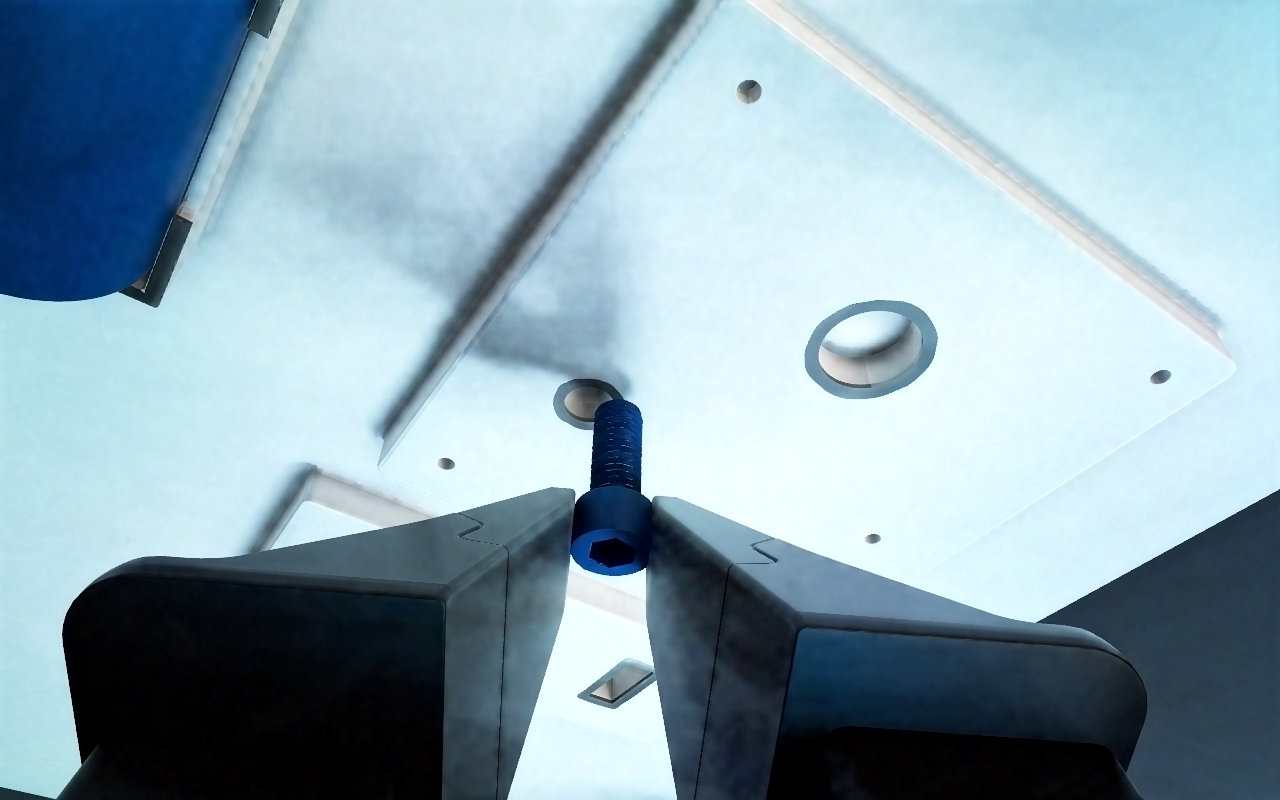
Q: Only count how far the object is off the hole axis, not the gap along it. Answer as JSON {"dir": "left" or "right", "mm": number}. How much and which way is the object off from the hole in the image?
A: {"dir": "right", "mm": 5}
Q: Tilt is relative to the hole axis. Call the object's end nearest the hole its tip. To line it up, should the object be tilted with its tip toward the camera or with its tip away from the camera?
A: Tilt it 2° with its tip away from the camera.
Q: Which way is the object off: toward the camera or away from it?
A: Toward the camera, 3 mm.
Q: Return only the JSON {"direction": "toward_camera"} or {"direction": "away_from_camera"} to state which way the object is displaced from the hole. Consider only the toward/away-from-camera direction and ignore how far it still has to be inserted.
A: {"direction": "toward_camera"}
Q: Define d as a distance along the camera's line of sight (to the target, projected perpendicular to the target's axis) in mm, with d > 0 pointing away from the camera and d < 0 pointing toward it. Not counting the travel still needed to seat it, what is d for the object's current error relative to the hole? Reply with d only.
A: -3
